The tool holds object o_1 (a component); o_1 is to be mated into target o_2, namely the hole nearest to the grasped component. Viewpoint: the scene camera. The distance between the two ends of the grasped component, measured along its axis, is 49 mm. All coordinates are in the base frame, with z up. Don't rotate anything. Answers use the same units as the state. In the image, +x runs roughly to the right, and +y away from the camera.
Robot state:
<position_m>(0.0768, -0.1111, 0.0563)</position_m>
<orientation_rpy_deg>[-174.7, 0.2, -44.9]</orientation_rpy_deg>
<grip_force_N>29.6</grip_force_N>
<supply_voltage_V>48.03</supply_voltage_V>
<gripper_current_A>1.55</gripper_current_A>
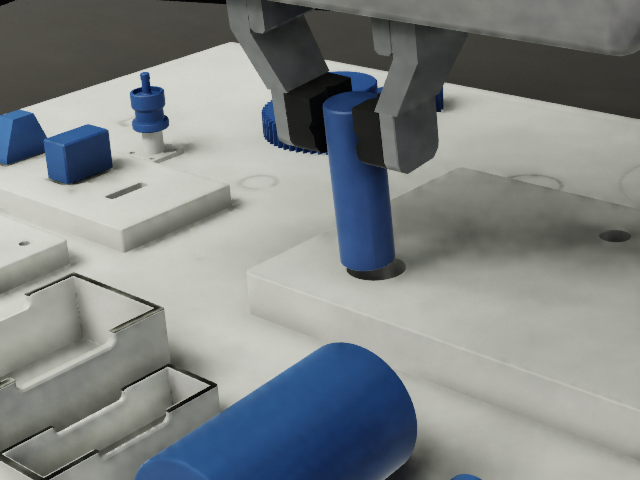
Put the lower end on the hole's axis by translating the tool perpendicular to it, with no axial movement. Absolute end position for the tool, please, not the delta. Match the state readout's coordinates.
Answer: (0.0792, -0.1097, 0.0563)
